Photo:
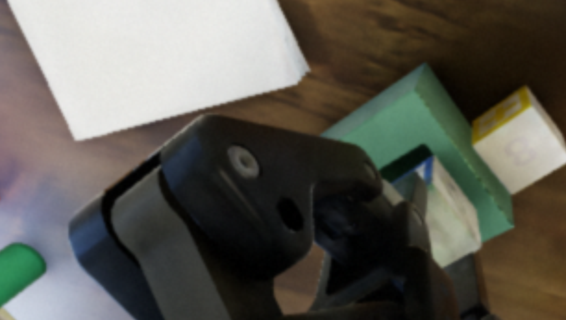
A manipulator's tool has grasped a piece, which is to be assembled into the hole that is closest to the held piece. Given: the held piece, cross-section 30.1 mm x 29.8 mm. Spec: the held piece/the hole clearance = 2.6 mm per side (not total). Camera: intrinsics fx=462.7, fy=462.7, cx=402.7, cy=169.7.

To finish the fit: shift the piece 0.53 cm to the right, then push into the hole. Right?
Not yet. That move goes the wrong way. Swing the piece's tail end 2.1° to the left and 7.6° away from the viewer, pivoting on its leading end. Move the piece 0.53 cm to the left. Then push it straight in.

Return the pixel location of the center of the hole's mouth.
(414, 195)

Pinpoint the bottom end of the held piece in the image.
(426, 201)

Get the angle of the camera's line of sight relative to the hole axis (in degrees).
31.0

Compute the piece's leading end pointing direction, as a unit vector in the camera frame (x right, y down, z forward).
[0.09, -0.34, 0.94]

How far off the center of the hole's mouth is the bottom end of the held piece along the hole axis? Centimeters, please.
0.32 cm

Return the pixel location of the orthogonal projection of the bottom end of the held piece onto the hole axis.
(413, 199)
